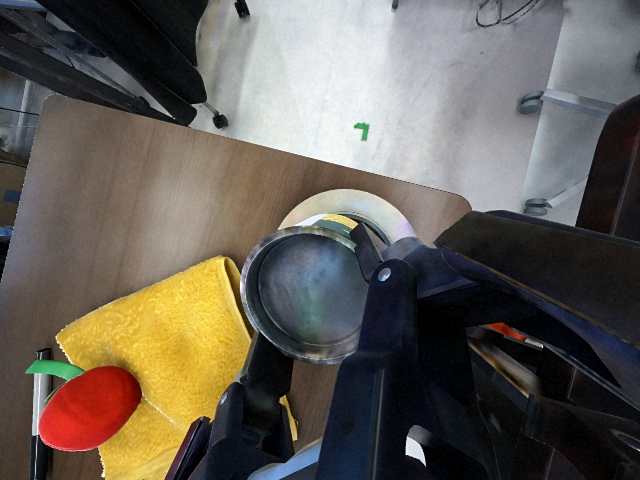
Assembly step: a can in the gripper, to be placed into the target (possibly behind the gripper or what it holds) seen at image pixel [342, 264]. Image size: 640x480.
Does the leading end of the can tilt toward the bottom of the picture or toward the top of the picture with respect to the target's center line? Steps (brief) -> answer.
Leading end at (329, 259)
50 mm back along its center line: (312, 294)
If it were straight, that would be at (318, 269)
The difference has a component of 26.0 px toward the bottom of the picture
At about 2.18 px/mm, that's 26.0 / 2.18 = 11.9 mm
Its rear end leans asin(11.9 / 50) = 14° that way, so its leading end points toward the top of the picture
So: up

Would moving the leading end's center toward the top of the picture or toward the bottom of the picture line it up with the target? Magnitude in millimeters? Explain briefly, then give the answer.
Leading end at (329, 259), target at (342, 264)
Gap along the axis ≈ 10.9 mm
Pushed straight in, it lands at (330, 257)
Its miss has a component of 6.9 px toward the top of the picture
Scale that way ≈ 1.34 px/mm
Offset = 6.9 / 1.34 = 5.1 mm
So: down, 5.1 mm

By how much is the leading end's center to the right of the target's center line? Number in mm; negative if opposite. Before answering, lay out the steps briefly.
Leading end at (329, 259), target at (342, 264)
Gap along the axis ≈ 10.9 mm
Pushed straight in, it lands at (330, 257)
Its miss has a component of 11.4 px to the left
Scale that way ≈ 1.34 px/mm
Offset = 11.4 / 1.34 = 8.5 mm
So: -8.5

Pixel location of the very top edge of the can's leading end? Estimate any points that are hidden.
(327, 213)

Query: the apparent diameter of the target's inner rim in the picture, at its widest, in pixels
104 px

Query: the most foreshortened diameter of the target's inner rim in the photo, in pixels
101 px

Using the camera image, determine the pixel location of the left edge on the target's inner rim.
(292, 264)

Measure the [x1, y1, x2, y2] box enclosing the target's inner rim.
[292, 213, 395, 316]
